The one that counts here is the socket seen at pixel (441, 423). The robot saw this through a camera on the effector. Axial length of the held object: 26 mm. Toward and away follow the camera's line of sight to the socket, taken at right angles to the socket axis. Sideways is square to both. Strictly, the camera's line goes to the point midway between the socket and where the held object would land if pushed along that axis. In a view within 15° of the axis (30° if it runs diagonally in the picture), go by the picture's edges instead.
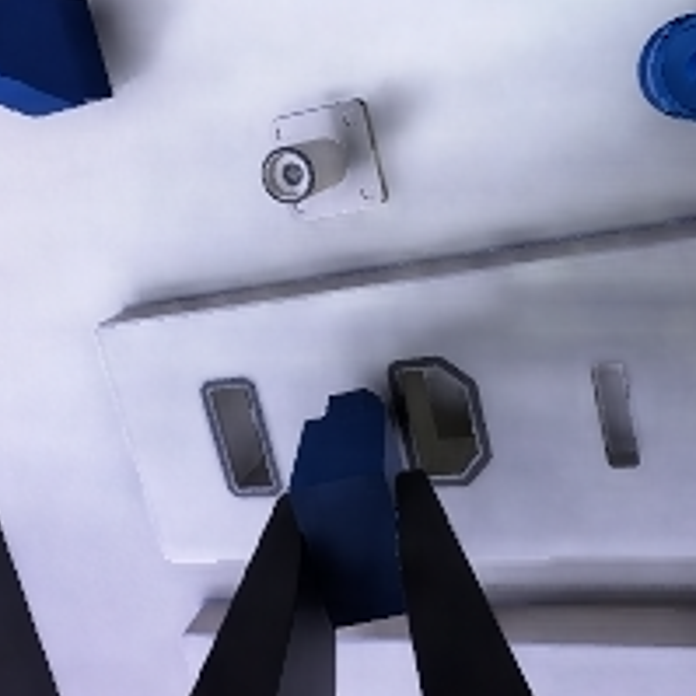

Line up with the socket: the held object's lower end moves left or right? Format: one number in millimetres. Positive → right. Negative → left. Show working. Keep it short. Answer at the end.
Leading end at (366, 435), socket at (441, 423)
Gap along the axis ≈ 2.9 mm
Pushed straight in, it lands at (371, 426)
Its miss has a component of 61.0 px left
Scale that way ≈ 6.17 px/mm
Offset = 61.0 / 6.17 = 9.9 mm
So: 9.9

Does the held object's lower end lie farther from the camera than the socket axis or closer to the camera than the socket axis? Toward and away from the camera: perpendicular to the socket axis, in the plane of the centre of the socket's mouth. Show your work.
Leading end at (366, 435), socket at (441, 423)
Gap along the axis ≈ 2.9 mm
Pushed straight in, it lands at (371, 426)
Its miss has a component of 36.0 px farther from the camera
Scale that way ≈ 5.3 px/mm
Offset = 36.0 / 5.3 = 6.8 mm
So: farther

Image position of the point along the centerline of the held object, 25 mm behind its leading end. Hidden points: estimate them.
(358, 545)

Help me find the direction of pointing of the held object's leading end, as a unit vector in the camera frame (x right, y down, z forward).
[0.00, -0.24, 0.97]

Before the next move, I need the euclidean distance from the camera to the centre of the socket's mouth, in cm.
11.2 cm

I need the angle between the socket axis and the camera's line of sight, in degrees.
31 degrees

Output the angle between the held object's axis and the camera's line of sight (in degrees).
32 degrees

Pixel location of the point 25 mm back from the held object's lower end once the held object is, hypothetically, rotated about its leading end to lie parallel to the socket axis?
(306, 536)

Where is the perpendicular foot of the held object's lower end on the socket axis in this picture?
(437, 432)

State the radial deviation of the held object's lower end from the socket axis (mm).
12.0 mm
